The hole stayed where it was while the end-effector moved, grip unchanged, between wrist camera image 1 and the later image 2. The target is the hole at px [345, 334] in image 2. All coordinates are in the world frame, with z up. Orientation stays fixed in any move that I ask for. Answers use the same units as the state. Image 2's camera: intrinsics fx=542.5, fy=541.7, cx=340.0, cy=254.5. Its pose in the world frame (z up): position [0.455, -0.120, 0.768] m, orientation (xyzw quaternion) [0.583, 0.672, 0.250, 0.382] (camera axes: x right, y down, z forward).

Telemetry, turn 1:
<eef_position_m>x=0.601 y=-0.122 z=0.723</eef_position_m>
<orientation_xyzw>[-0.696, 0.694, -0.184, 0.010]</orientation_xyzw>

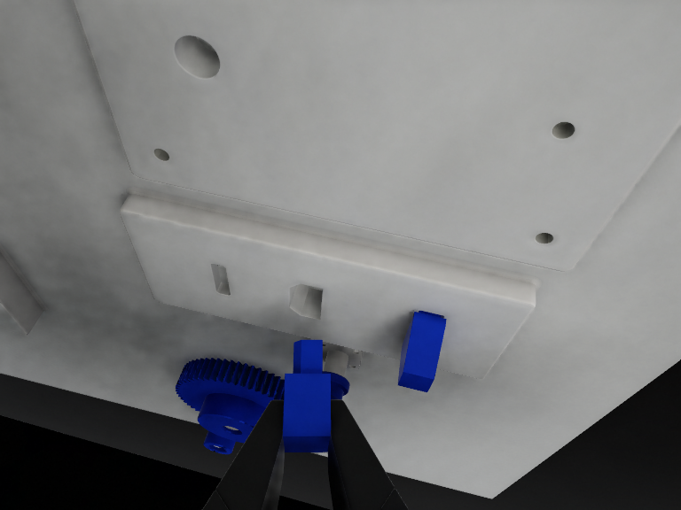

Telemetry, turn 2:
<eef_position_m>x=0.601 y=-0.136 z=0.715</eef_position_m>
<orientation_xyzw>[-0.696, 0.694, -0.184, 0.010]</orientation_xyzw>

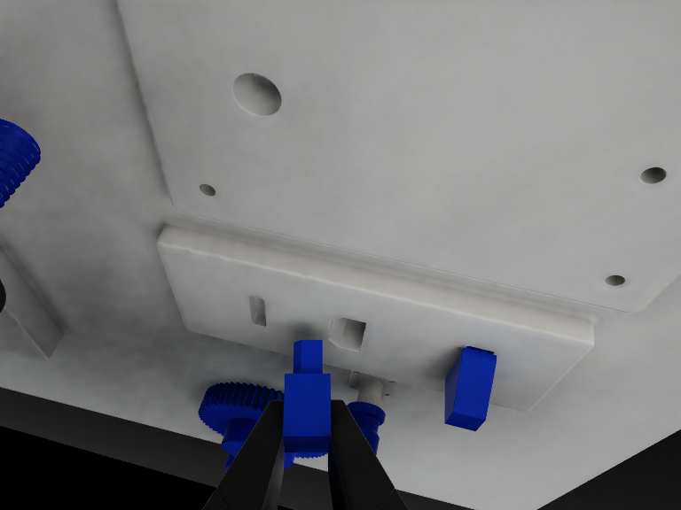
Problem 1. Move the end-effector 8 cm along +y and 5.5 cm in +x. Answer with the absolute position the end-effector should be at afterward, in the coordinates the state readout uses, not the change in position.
x=0.656 y=-0.056 z=0.715
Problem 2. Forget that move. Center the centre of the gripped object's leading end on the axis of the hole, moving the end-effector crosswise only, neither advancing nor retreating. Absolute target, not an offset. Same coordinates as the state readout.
x=0.601 y=-0.126 z=0.715
